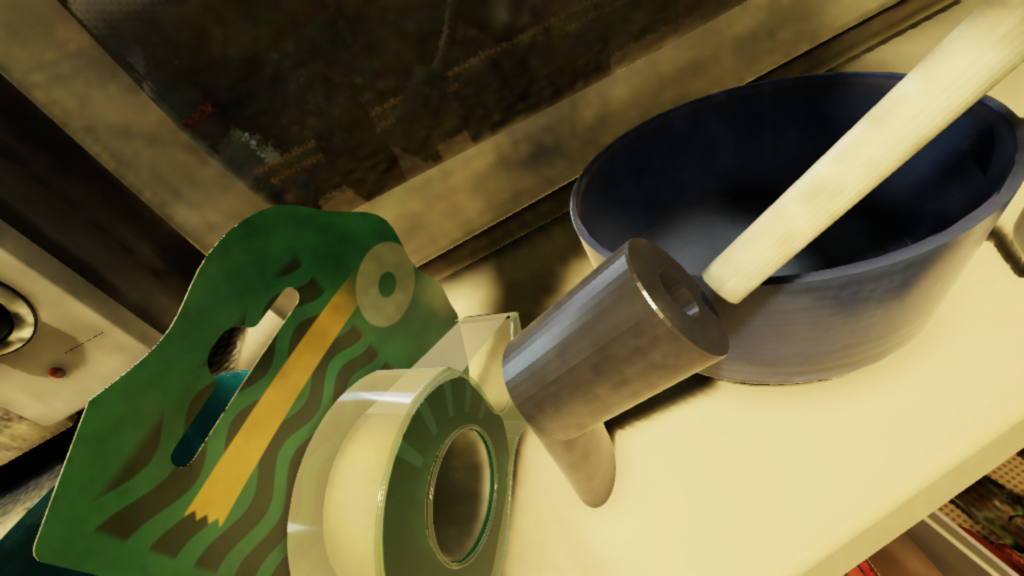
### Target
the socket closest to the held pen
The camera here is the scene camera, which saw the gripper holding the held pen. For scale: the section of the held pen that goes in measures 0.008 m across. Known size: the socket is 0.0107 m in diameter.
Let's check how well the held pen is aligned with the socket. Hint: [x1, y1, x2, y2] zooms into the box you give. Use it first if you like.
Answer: [580, 120, 860, 400]
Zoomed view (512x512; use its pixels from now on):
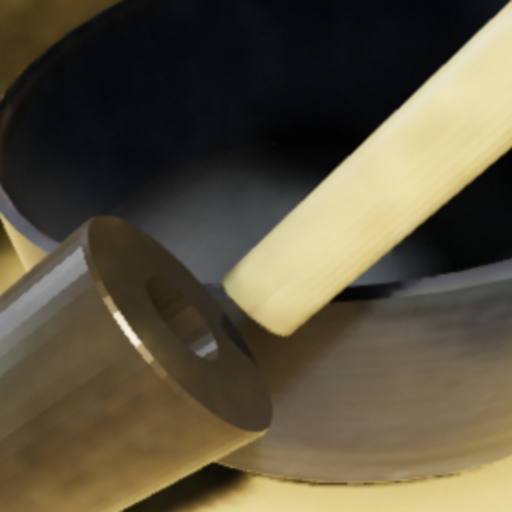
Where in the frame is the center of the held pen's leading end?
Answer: [253, 308]
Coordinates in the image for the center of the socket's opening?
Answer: [181, 315]
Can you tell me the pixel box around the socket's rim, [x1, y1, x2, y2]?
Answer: [144, 274, 217, 360]
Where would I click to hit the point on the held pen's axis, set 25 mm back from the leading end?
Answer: [493, 90]
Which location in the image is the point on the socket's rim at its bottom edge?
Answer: [215, 358]
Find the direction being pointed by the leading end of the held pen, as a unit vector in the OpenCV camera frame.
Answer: [-0.47, 0.69, 0.55]
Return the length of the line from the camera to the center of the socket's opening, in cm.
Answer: 8.1 cm
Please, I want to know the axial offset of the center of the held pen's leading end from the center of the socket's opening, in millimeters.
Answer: 5.8 mm
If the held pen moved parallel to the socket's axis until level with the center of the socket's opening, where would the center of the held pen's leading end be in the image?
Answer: [203, 340]
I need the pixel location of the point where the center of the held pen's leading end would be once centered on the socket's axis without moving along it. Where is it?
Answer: [230, 282]
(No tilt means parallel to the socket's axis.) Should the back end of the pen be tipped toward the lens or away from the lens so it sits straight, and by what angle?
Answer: Away from the lens, 2°
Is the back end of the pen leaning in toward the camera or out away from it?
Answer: toward
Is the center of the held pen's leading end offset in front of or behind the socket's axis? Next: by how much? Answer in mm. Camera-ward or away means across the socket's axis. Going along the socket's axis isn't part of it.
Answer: behind, 0.5 mm
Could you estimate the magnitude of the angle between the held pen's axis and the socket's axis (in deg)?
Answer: 9 deg
